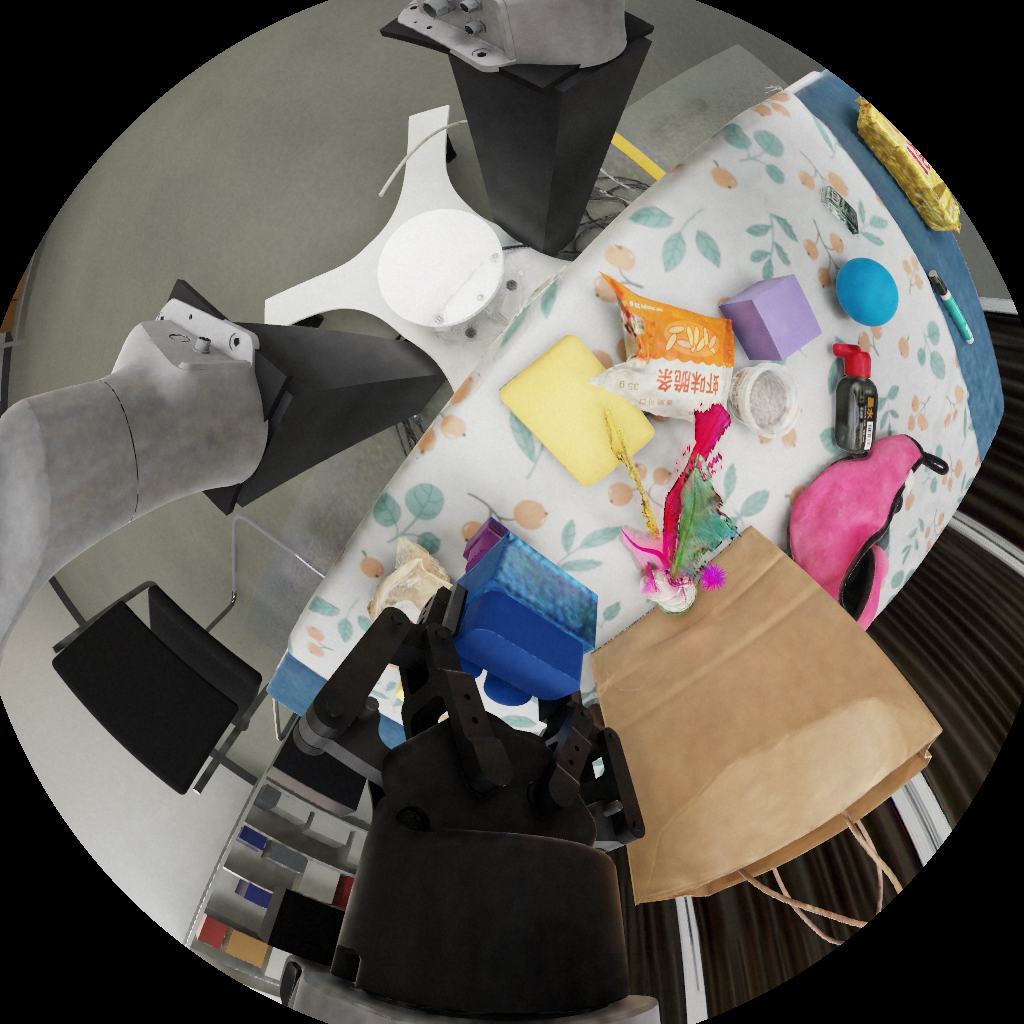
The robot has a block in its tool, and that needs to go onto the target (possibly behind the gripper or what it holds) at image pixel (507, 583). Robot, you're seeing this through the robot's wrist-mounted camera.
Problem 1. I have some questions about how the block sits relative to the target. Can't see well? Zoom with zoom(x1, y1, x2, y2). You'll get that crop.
zoom(350, 450, 670, 770)
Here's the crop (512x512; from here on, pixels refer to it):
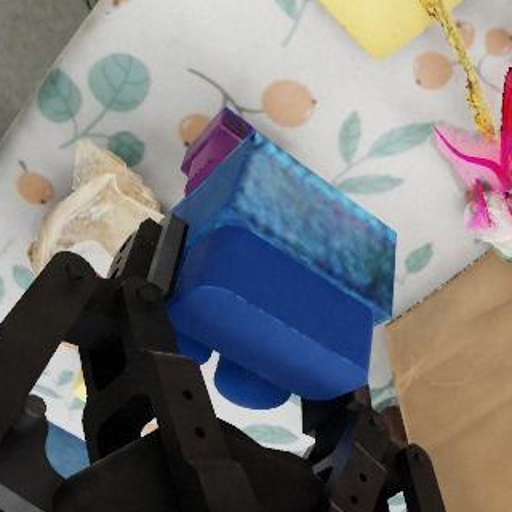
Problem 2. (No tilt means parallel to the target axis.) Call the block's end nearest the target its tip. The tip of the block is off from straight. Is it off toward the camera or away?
toward
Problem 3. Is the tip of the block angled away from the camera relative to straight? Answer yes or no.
no
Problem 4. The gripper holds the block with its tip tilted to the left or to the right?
The tip is tilted to the right.
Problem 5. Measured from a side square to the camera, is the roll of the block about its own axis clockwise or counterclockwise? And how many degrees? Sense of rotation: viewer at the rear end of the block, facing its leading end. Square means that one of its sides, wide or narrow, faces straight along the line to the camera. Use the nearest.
28 degrees clockwise
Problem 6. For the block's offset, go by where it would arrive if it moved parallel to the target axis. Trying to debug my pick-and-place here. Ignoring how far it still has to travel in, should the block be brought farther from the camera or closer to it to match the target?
Farther
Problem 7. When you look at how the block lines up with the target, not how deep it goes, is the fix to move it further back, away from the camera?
Yes
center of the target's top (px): (252, 213)
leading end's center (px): (273, 229)
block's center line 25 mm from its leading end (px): (258, 284)
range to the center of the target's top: 25.0 cm
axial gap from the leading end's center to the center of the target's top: 34 mm
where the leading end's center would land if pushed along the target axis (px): (274, 181)
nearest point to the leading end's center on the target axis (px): (247, 263)
